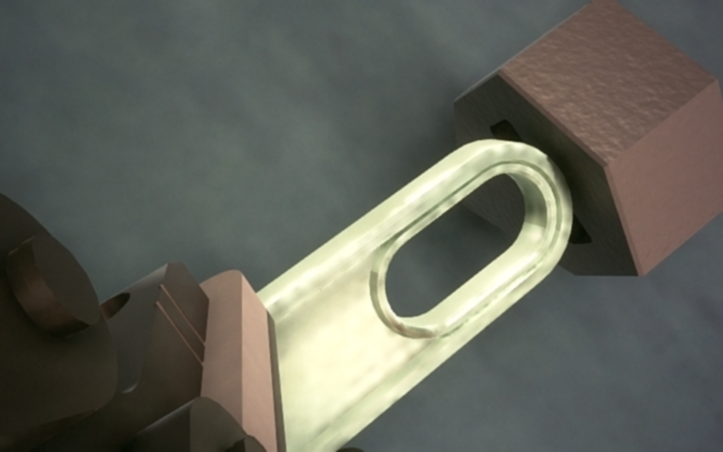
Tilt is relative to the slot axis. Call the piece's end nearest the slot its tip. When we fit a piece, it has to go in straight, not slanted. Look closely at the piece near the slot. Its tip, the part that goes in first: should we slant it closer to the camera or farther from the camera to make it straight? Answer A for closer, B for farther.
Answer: A
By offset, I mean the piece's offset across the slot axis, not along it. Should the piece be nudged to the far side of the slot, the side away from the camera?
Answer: Yes
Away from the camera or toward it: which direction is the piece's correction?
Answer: Away from the camera.
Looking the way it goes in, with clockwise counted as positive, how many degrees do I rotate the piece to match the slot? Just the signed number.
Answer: -16.3
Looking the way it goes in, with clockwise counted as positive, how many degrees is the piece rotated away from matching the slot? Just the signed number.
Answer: +16.3
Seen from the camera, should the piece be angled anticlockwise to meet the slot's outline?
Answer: Yes
